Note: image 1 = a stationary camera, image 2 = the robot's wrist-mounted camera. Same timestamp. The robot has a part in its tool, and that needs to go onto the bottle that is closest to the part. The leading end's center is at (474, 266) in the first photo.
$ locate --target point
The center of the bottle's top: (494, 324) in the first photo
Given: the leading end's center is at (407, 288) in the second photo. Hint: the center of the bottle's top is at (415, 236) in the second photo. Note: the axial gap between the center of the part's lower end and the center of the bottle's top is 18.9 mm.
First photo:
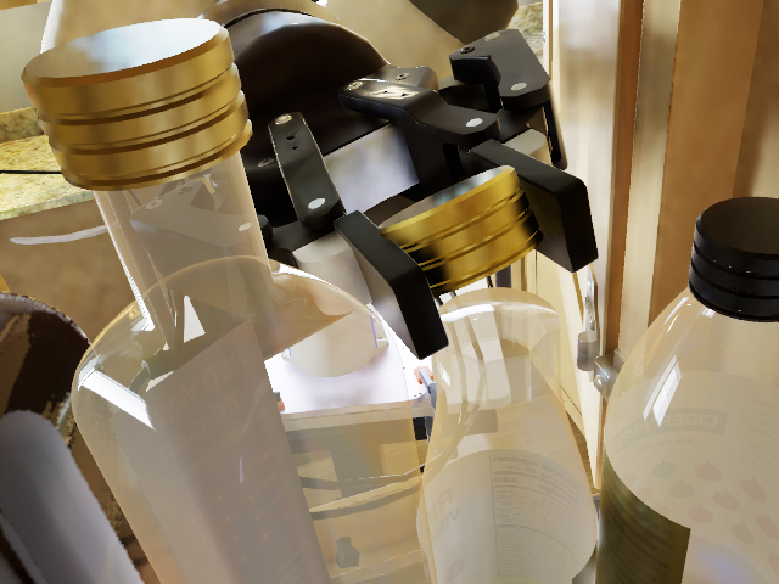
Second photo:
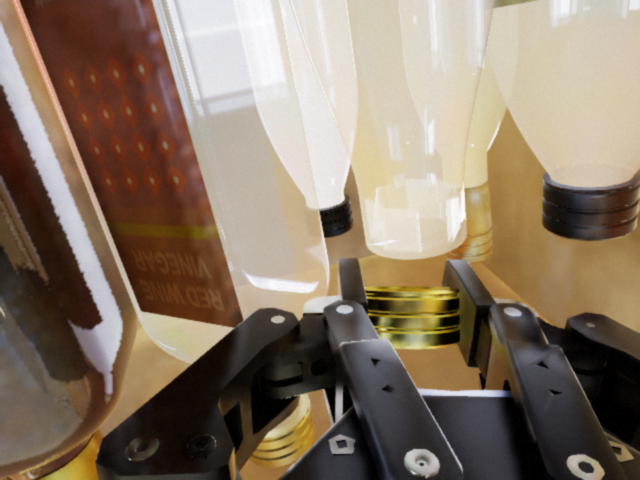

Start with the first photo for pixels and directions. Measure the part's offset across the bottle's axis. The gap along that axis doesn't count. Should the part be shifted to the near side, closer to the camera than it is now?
No
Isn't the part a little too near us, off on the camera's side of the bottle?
Yes
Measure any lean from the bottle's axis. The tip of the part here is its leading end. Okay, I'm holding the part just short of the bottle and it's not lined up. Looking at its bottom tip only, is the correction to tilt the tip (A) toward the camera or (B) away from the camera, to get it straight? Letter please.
B
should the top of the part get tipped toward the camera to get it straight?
yes
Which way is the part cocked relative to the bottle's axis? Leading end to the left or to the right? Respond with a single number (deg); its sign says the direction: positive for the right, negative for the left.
20
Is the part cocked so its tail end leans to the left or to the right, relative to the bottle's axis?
left
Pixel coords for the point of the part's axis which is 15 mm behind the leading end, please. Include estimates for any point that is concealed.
(447, 207)
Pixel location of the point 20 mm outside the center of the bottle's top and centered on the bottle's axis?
(490, 256)
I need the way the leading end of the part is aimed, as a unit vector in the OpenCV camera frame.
[0.43, 0.88, 0.18]
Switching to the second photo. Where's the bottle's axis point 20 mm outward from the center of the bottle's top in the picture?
(420, 289)
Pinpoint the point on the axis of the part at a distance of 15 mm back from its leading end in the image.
(407, 332)
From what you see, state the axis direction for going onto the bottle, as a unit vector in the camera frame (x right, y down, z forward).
[-0.17, -0.90, -0.40]
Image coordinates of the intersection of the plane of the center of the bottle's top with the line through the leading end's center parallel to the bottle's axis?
(401, 238)
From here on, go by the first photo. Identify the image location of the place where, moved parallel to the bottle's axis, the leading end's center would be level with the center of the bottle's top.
(478, 330)
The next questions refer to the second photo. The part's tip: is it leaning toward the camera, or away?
away
